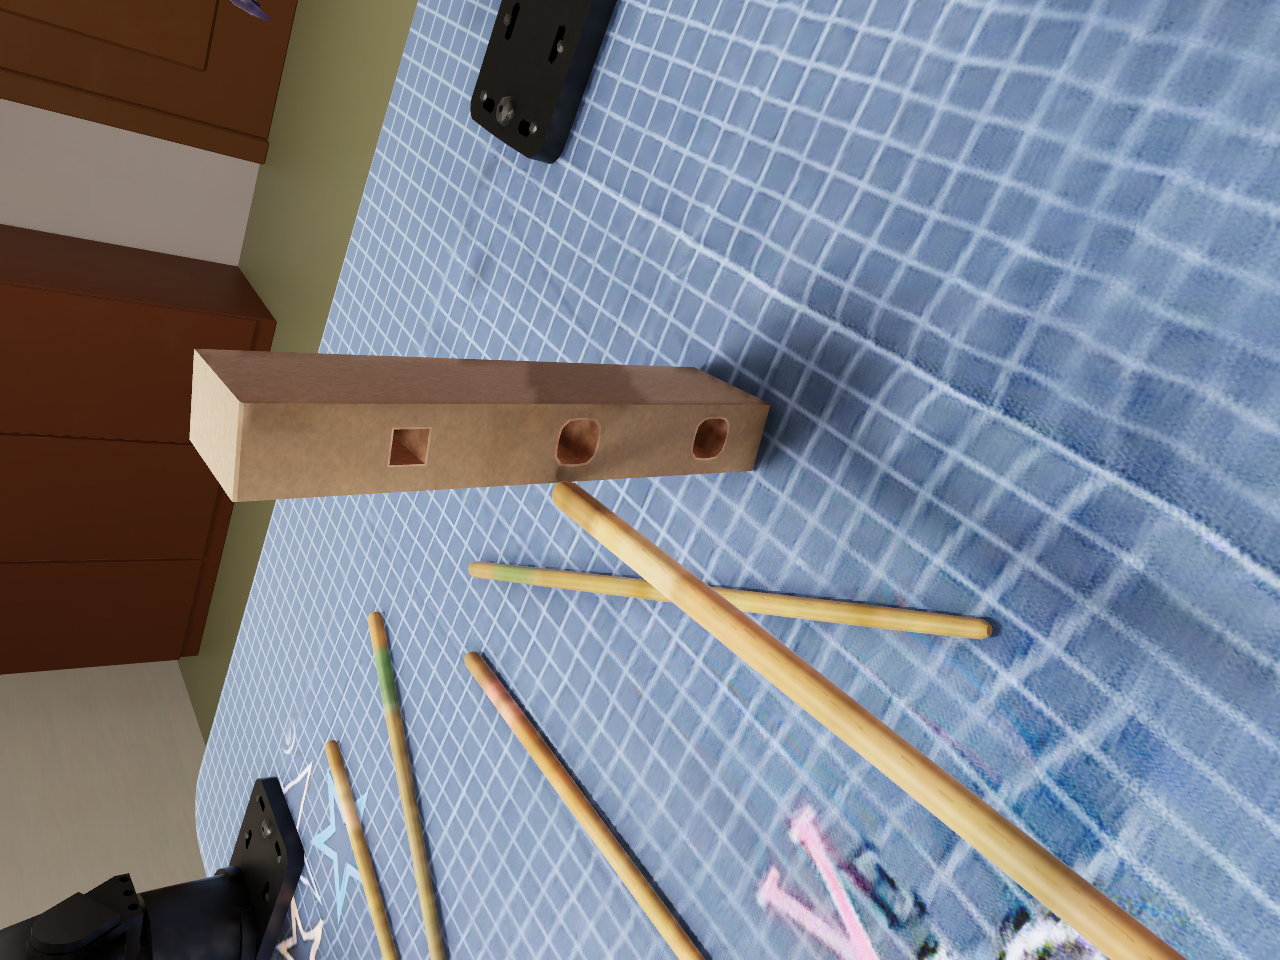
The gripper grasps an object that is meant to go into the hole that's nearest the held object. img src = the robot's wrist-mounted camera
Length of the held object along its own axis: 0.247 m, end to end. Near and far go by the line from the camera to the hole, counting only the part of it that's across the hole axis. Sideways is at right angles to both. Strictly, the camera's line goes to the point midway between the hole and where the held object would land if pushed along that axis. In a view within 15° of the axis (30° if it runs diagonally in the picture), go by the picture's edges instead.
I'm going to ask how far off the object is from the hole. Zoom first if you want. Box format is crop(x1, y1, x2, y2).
crop(450, 390, 630, 570)
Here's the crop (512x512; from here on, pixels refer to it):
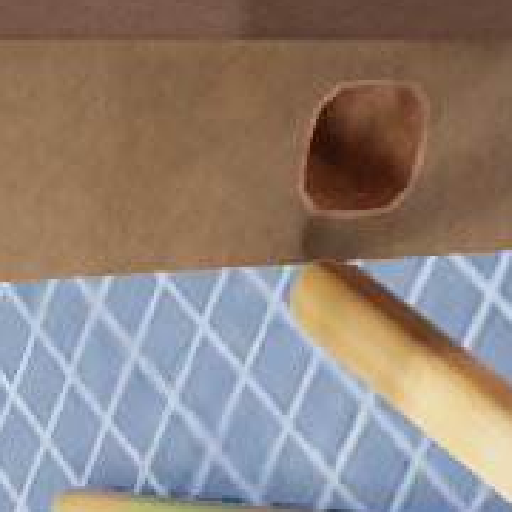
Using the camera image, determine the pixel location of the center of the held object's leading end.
(313, 285)
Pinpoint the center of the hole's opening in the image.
(364, 148)
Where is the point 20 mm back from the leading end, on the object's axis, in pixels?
(432, 379)
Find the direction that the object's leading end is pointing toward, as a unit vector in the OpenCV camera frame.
[-0.57, -0.40, 0.72]
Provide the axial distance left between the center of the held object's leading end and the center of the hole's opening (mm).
8.3
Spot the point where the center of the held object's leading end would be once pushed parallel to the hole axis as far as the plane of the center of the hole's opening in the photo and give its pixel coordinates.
(266, 249)
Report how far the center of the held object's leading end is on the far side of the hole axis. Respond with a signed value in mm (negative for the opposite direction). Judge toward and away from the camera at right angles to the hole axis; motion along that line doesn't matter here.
-2.6
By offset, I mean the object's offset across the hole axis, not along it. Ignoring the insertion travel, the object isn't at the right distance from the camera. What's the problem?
It's too close to the camera.
